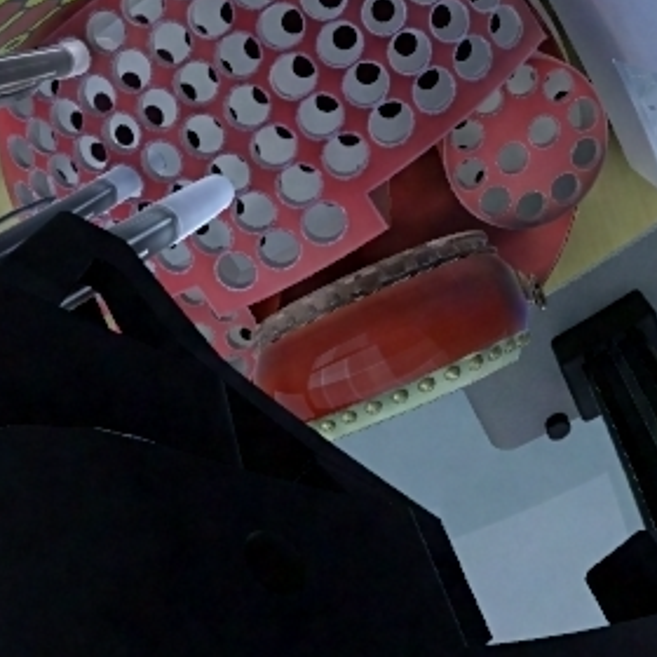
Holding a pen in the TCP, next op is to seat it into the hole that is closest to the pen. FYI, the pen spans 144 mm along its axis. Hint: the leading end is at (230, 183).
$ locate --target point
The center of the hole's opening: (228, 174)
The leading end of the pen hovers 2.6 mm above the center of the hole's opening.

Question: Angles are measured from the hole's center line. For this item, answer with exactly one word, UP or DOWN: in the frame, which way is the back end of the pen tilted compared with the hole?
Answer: UP
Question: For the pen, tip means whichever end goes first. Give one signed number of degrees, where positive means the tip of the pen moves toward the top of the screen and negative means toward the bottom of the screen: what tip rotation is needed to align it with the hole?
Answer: 6
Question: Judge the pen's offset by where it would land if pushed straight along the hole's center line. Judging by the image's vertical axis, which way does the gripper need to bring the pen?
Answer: Up
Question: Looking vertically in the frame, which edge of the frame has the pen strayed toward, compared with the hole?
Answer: The bottom edge
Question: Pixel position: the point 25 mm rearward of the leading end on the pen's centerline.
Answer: (204, 199)
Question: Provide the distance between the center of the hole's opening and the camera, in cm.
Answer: 21.1 cm
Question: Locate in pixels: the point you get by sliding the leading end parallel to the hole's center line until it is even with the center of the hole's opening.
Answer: (232, 181)
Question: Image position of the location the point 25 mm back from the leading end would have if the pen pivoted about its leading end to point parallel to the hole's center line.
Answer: (210, 210)
